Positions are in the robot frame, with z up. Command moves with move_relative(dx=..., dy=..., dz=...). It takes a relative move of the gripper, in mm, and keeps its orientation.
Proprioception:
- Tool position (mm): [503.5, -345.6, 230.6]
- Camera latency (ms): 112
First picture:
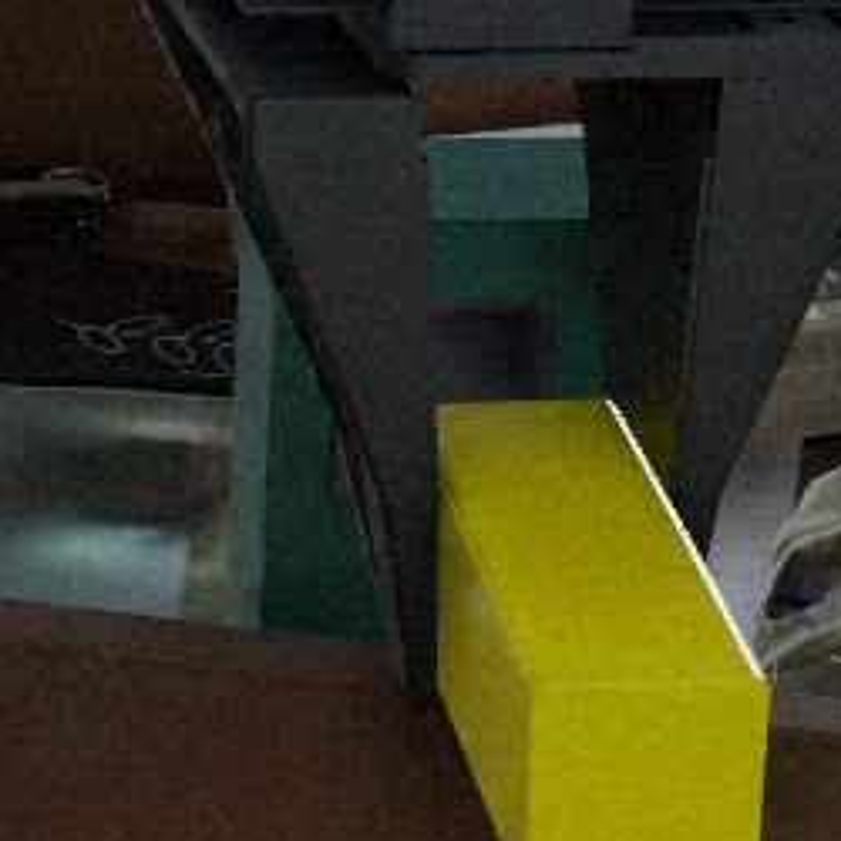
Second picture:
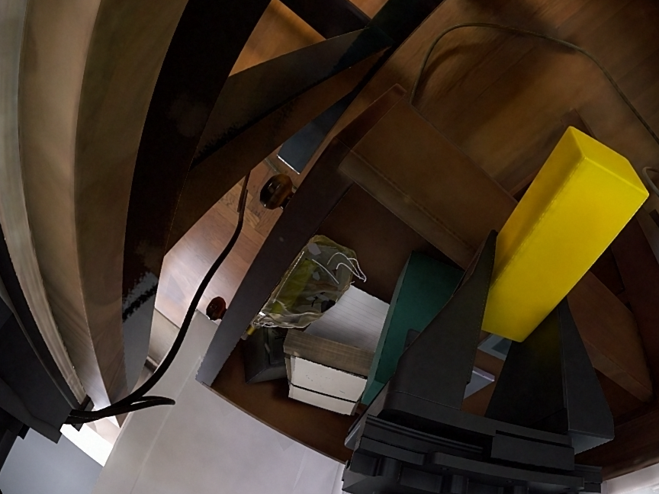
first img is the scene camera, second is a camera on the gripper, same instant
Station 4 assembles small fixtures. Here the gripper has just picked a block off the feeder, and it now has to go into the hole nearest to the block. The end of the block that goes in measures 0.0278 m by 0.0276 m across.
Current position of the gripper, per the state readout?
[503.5, -345.6, 230.6]

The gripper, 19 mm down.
move_relative(dx=0.0, dy=0.0, dz=-19.0)

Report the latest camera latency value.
112 ms
